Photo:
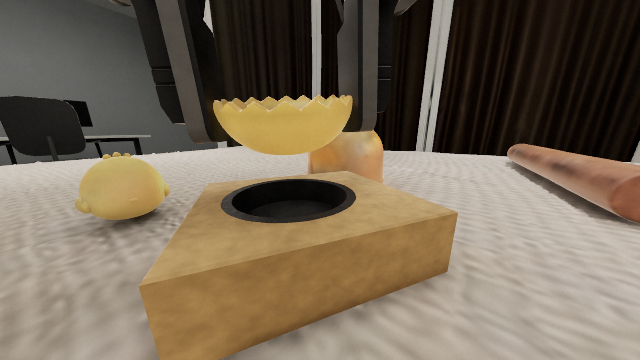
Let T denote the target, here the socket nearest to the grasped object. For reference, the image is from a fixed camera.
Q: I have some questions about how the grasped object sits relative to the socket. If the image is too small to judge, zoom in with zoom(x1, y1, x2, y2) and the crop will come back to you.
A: zoom(170, 60, 390, 280)
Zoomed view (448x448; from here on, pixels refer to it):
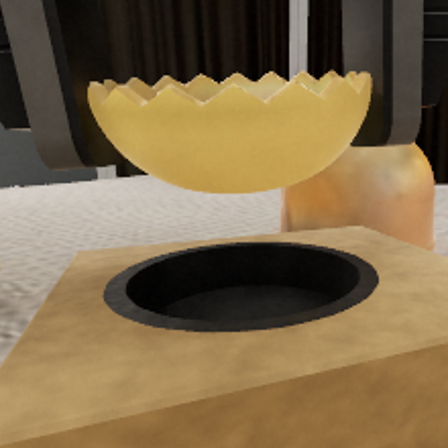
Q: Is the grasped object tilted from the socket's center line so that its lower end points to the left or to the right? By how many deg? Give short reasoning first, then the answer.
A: Lower end at [245, 179]
10 mm back along its center line: [240, 127]
If it were straight, that would be at [243, 126]
The difference has a component of 2.8 px to the left
At about 5.43 px/mm, that's 2.8 / 5.43 = 0.5 mm
Its rear end leans asin(0.5 / 10) = 3° that way, so its lower end points to the right
=> Right, 3°
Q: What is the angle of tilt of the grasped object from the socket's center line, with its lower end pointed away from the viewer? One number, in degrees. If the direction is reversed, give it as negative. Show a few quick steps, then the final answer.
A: If it were straight, the grasped object would be seen about 85° from end-on
It's seen about 74° from end-on
Its rear end leans 85 - 74 = 11° toward the viewer, so its lower end points away from the viewer
=> +11
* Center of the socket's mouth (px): [247, 272]
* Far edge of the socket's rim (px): [246, 245]
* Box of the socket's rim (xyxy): [126, 245, 360, 321]
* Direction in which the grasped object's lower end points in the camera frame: [0.03, 0.90, 0.43]
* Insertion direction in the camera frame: [0.01, 0.97, 0.25]
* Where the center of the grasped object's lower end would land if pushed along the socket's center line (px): [249, 271]
